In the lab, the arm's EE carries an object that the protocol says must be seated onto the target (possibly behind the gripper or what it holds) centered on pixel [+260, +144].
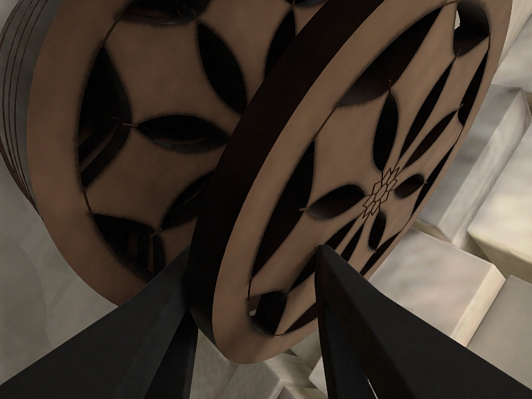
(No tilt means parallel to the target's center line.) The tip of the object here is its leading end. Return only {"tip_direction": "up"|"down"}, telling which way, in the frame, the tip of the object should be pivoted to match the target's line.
{"tip_direction": "down"}

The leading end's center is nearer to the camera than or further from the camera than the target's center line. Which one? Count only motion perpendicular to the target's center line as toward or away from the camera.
Further

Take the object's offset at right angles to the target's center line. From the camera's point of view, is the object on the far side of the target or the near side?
The far side

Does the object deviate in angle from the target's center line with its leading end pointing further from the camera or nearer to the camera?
Nearer

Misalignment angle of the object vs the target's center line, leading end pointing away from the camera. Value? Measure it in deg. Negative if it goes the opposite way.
-16

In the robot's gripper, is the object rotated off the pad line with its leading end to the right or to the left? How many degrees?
Left, 43°

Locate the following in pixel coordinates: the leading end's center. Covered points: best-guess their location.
[356, 177]

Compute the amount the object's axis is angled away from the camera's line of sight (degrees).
69°

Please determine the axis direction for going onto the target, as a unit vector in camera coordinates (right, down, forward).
[-0.59, -0.34, 0.73]

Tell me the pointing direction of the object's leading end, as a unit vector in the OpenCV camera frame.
[-0.70, -0.52, 0.49]

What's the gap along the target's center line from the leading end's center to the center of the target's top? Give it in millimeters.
24 mm

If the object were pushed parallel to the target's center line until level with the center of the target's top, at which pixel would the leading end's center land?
[308, 158]

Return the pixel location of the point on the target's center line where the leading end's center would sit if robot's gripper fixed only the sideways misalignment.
[307, 163]

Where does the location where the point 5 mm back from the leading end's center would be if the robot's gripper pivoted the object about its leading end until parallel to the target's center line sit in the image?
[367, 182]

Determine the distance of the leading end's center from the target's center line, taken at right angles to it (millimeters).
23 mm
